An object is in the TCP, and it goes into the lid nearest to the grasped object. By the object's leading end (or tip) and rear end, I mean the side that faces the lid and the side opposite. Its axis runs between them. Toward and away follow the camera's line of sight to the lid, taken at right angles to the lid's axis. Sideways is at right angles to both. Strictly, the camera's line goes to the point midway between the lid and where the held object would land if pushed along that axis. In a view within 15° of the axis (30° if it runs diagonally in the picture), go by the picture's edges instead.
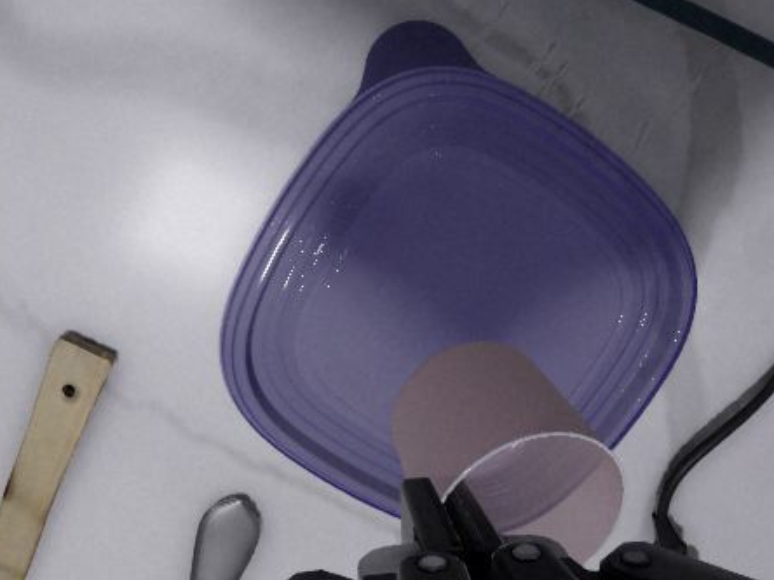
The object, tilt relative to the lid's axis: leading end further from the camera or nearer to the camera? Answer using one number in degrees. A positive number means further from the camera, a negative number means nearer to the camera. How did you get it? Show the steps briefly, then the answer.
If it were straight, the object would be seen about 27° from end-on
It's seen about 37° from end-on
Its rear end leans 37 - 27 = 10° further from the camera, so its leading end points nearer to the camera
=> -10
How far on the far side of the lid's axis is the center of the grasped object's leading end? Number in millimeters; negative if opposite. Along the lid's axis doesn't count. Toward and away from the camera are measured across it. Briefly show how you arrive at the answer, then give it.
Leading end at (468, 409), lid at (474, 331)
Gap along the axis ≈ 78.3 mm
Pushed straight in, it lands at (423, 321)
Its miss has a component of 35.0 px nearer to the camera
Scale that way ≈ 2.54 px/mm
Offset = 35.0 / 2.54 = 13.8 mm
=> -13.8
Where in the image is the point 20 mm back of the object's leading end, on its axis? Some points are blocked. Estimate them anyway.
(492, 451)
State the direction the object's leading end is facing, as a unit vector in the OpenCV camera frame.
[-0.11, -0.55, 0.83]
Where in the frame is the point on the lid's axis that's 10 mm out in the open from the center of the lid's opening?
(480, 340)
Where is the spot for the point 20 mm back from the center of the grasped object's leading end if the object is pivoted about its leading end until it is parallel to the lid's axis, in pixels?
(484, 443)
